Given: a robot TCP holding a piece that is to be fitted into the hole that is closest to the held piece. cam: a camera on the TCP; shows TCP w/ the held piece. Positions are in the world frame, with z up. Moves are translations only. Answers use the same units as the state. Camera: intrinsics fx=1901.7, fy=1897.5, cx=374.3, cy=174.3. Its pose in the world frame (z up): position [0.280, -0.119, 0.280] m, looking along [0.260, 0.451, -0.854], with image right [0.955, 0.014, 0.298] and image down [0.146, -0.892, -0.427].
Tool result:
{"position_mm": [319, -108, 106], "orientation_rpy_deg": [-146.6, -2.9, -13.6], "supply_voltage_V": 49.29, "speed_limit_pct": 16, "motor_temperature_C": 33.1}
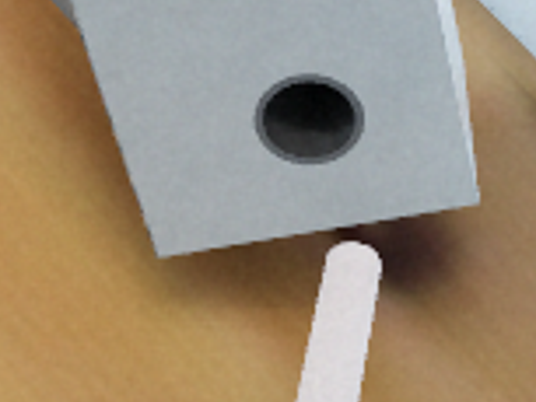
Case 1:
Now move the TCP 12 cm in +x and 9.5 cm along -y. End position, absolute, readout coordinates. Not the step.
[439, -203, 106]
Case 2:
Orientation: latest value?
[-146.6, -2.9, -13.6]
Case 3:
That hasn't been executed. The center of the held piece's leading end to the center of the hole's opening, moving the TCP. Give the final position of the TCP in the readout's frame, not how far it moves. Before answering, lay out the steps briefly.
Now at [319, -108, 106]
Move by [-4, 26, -11]
x: 319 - 4 = 315
y: -108 + 26 = -82
z: 106 - 11 = 95
Answer: [315, -82, 95]
